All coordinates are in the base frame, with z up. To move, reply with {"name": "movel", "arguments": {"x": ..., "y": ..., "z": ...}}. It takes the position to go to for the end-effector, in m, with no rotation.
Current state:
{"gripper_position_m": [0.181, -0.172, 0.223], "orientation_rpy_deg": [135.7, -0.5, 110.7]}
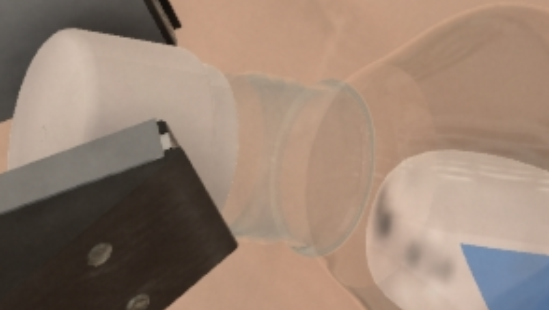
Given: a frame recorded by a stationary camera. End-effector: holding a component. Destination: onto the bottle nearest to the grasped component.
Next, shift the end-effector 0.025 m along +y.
{"name": "movel", "arguments": {"x": 0.181, "y": -0.147, "z": 0.223}}
